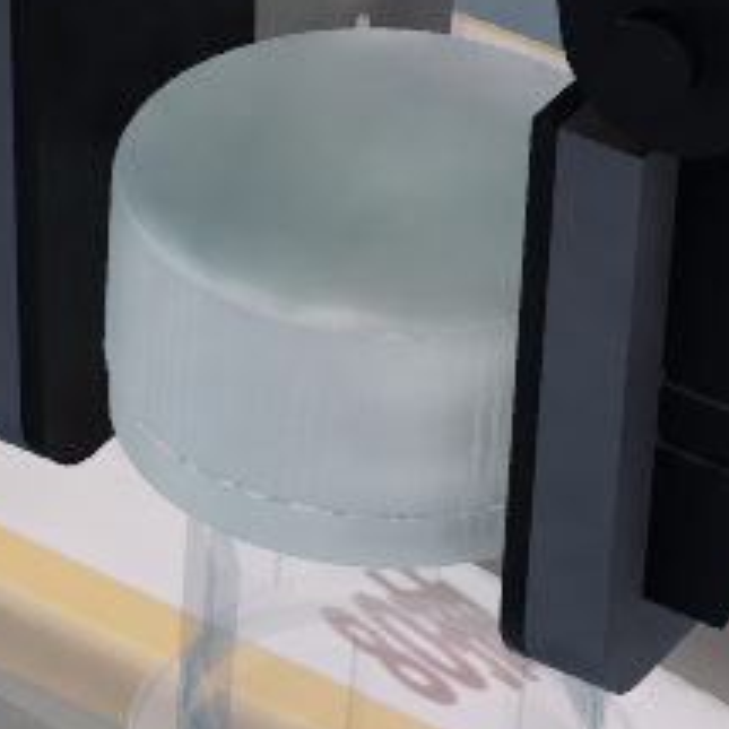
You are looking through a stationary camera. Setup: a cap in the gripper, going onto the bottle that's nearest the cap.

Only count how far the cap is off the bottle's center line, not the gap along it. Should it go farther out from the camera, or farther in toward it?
Farther out from the camera, 0.7 mm.
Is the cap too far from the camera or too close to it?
Too close to the camera, by 0.7 mm.
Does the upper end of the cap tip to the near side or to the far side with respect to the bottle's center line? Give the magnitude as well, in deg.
Near side, 0.9°
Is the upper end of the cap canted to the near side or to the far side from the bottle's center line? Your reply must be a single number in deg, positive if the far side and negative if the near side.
-0.9
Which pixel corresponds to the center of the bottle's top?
[408, 512]
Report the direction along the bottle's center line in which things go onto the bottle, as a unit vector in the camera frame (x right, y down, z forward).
[-0.06, 0.78, 0.62]
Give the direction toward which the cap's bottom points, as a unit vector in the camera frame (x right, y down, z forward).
[-0.05, 0.77, 0.63]
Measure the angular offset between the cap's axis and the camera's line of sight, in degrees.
55.3°
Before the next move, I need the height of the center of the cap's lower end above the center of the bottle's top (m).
0.0072 m
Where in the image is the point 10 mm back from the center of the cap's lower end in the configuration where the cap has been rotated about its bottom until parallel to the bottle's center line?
[389, 265]
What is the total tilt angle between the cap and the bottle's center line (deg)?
1.3°
